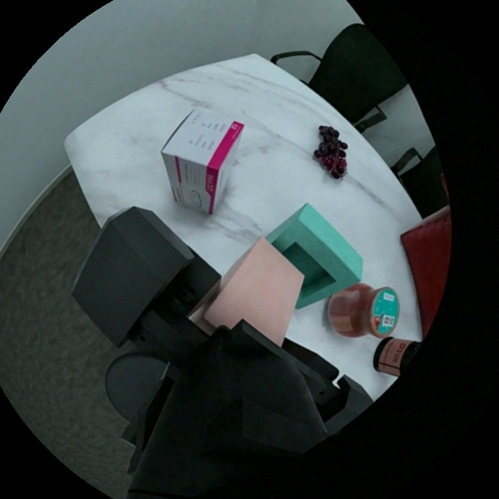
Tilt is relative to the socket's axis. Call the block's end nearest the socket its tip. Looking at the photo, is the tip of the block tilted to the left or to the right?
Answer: To the left.
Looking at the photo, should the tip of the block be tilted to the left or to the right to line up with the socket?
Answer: To the right.
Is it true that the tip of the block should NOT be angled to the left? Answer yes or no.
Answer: yes
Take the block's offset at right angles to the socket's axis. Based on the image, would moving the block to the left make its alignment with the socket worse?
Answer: Yes
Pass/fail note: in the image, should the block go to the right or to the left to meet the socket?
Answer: To the right
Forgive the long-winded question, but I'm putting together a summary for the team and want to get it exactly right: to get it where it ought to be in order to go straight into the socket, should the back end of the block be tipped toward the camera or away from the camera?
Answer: Away
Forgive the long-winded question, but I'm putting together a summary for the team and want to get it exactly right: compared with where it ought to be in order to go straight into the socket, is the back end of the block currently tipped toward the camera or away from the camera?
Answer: Toward
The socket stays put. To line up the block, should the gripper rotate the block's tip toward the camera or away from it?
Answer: Rotate the tip 7° toward the camera.
